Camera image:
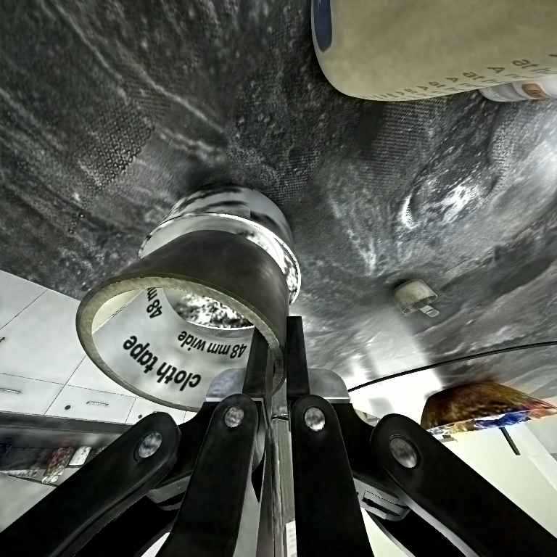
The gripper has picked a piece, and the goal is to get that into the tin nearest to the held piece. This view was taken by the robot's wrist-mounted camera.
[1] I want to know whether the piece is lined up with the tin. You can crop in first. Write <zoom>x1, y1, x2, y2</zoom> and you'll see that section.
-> <zoom>90, 80, 420, 410</zoom>
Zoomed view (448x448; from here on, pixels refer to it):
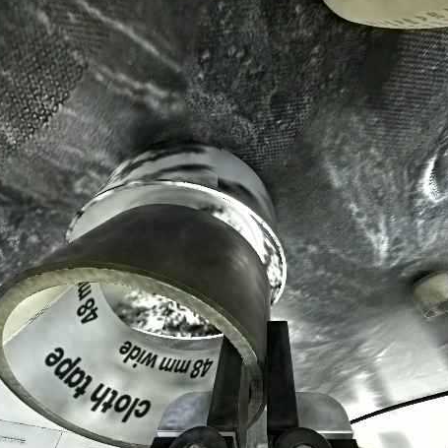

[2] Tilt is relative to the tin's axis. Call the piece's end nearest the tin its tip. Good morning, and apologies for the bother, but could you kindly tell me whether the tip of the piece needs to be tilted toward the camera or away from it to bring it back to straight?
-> Toward

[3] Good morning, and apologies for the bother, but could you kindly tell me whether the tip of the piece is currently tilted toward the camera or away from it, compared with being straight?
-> Away

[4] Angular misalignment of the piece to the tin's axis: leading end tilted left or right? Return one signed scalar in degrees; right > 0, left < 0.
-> 10.5

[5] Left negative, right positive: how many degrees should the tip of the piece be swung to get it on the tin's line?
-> -10.5°

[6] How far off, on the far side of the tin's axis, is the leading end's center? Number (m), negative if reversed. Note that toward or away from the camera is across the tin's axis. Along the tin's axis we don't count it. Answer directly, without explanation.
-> -0.0116

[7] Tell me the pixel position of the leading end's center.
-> [180, 293]

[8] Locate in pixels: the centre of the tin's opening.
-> [183, 281]

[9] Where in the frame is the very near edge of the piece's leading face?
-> [200, 209]

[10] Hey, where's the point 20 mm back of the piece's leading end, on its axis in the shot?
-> [165, 321]

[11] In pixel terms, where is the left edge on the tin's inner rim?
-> [68, 261]

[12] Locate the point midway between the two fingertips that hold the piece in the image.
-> [258, 342]

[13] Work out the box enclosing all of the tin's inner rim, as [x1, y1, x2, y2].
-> [68, 186, 282, 337]

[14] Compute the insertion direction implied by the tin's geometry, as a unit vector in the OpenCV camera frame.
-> [-0.07, -0.67, 0.74]

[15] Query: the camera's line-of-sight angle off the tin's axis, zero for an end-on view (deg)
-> 46.0

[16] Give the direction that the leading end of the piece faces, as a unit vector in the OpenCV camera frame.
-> [0.05, -0.49, 0.87]

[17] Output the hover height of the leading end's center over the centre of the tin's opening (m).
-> 0.0195

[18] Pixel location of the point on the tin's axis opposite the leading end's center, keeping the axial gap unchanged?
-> [177, 308]

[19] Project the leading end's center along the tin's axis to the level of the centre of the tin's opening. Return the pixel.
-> [185, 266]
